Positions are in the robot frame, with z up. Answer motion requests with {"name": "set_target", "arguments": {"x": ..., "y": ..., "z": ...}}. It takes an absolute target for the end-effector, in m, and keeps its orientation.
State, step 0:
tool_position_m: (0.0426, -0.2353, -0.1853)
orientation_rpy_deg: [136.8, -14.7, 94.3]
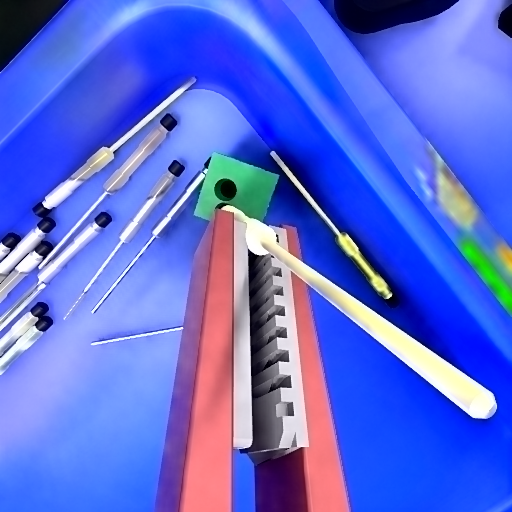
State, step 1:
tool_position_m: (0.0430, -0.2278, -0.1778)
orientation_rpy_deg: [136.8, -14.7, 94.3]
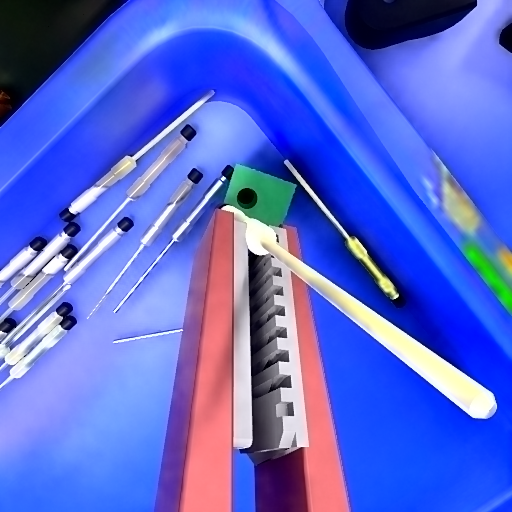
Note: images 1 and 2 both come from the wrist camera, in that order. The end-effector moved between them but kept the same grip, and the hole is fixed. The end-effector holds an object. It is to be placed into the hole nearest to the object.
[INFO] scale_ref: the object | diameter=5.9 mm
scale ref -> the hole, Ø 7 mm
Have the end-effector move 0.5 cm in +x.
{"name": "set_target", "arguments": {"x": 0.0480, "y": -0.2278, "z": -0.1778}}
